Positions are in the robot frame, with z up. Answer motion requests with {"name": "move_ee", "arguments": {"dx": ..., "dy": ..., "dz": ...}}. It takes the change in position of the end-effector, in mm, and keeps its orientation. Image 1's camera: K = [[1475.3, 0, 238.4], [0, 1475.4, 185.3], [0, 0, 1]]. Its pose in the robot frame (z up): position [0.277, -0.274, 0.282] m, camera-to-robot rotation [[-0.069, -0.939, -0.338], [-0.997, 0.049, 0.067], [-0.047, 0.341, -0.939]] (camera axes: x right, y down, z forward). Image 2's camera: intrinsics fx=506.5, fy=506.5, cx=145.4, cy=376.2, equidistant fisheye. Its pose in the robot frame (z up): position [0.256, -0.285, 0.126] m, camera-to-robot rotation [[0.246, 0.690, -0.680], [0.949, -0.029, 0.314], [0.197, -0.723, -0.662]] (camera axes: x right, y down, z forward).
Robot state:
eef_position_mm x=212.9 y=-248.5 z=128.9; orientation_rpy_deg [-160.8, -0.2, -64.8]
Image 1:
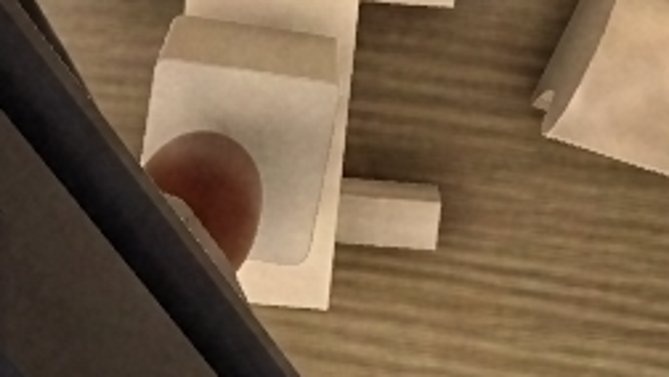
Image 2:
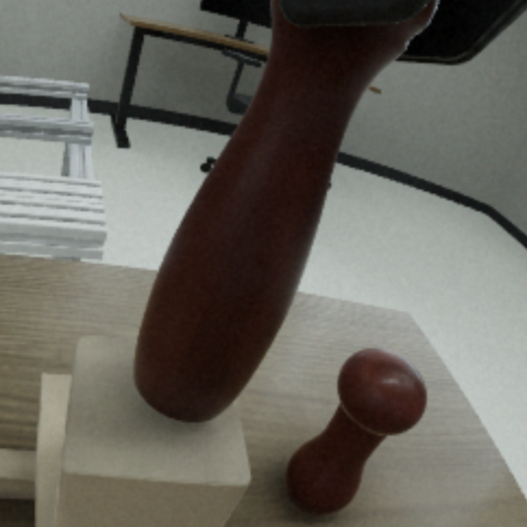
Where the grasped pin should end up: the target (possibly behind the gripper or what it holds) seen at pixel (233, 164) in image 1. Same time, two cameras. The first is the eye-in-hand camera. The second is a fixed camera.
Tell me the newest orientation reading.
[-160.8, -0.2, -64.8]

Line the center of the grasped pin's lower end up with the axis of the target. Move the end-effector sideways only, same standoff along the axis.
{"name": "move_ee", "arguments": {"dx": 2.0, "dy": -4.2, "dz": 0.0}}

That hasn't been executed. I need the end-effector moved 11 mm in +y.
{"name": "move_ee", "arguments": {"dx": 0.0, "dy": 11.0, "dz": 0.0}}
